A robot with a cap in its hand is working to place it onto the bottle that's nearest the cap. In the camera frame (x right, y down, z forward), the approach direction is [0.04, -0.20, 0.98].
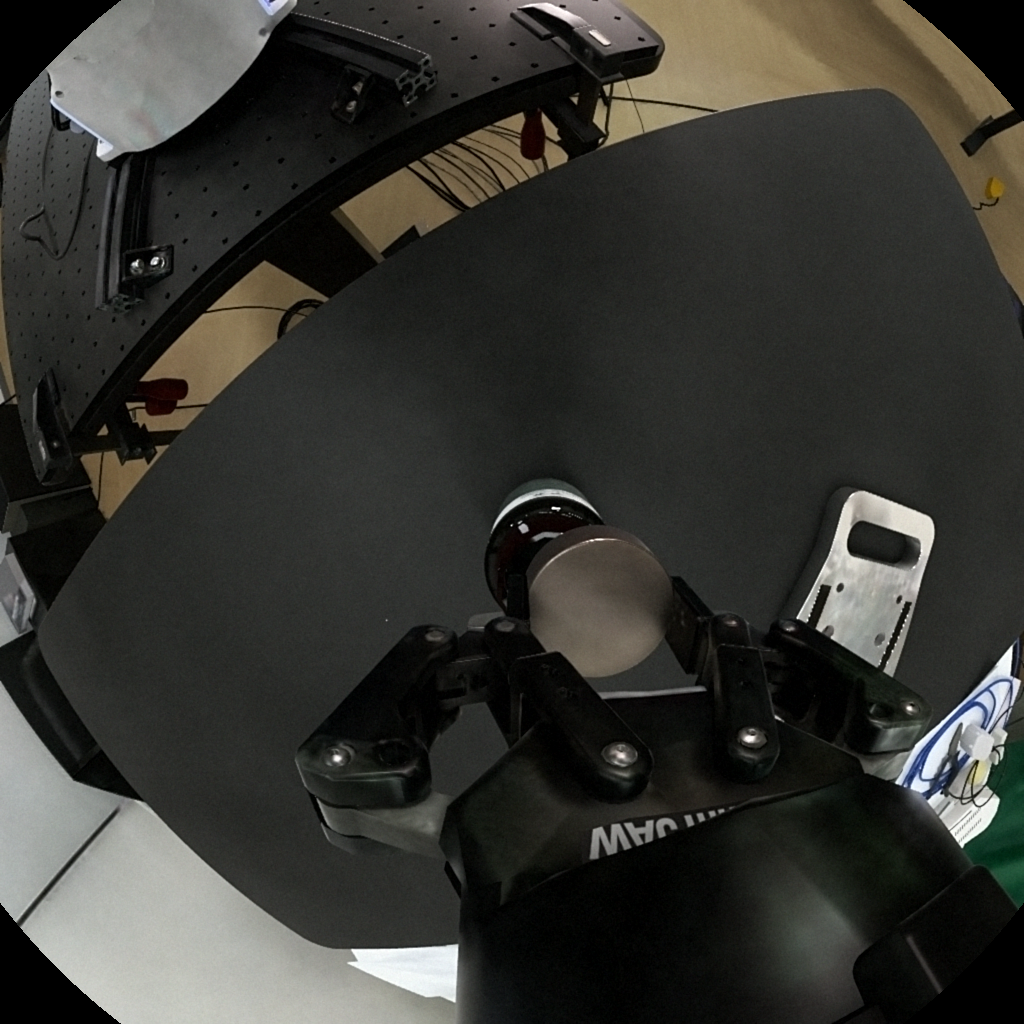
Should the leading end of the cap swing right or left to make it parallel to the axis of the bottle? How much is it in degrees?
1° right
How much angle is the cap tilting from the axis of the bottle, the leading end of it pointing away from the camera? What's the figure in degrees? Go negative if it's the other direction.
-3
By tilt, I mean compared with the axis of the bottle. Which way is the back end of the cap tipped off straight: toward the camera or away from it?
The back end is tipped away from the camera.
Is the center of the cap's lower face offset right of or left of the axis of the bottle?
right
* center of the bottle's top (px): [555, 588]
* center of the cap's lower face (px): [592, 593]
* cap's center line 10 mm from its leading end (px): [597, 604]
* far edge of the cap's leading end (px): [605, 650]
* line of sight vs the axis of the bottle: 21°
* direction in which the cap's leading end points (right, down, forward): [0.00, -0.23, 0.97]
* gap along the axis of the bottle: 11.1 mm
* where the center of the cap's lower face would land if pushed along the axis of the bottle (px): [588, 583]
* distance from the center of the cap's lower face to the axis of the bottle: 14.0 mm
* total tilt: 3°
